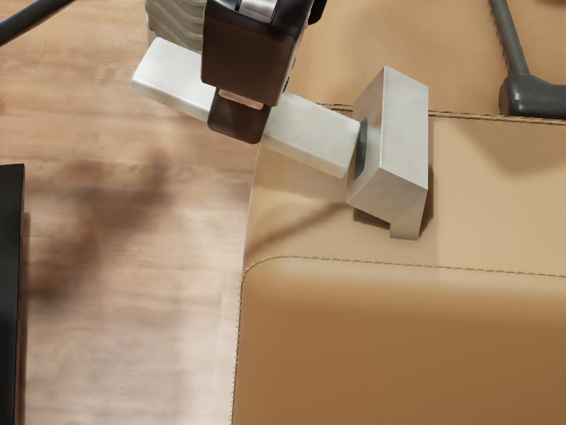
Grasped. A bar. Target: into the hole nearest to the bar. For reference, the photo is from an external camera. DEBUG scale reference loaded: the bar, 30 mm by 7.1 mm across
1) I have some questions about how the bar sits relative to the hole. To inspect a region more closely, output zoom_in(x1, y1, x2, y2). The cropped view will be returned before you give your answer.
zoom_in(170, 0, 470, 300)
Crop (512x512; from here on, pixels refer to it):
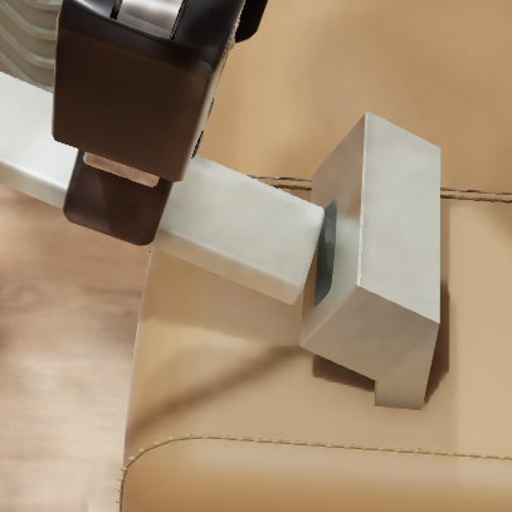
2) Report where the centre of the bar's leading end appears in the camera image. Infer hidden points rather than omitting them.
(312, 254)
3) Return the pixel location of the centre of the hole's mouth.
(326, 250)
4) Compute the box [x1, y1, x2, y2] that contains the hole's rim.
[313, 199, 336, 305]
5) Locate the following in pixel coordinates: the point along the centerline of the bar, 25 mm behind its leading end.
(212, 212)
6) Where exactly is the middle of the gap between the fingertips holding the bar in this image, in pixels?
(130, 178)
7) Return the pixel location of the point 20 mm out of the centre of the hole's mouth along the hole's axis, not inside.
(251, 215)
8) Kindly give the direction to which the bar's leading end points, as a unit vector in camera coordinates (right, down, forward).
[0.92, 0.38, 0.06]
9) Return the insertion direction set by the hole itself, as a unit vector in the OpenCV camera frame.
[0.87, 0.38, 0.31]
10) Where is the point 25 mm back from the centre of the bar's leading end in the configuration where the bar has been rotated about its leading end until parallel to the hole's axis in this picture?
(217, 210)
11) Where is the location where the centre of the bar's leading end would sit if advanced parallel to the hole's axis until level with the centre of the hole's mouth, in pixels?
(323, 259)
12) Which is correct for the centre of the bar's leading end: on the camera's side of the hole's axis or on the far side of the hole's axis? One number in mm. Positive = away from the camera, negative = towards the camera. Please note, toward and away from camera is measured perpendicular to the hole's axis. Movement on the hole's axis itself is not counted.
-1
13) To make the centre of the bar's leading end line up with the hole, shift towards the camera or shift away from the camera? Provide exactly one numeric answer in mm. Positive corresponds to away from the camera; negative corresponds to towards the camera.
1
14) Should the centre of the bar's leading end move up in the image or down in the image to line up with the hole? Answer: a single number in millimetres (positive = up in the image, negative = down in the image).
2
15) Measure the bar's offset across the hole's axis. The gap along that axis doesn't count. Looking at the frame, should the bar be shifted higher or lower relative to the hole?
Higher
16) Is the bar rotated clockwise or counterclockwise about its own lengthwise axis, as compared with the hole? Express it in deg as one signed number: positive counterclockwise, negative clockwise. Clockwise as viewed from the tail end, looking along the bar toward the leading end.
2
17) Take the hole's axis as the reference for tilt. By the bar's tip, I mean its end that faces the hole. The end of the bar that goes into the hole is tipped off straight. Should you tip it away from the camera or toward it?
away
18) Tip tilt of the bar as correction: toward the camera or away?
As correction, the tip should be tilted 14° away from the camera.
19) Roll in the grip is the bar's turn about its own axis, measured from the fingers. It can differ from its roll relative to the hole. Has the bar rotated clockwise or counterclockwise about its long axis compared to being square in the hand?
Counterclockwise
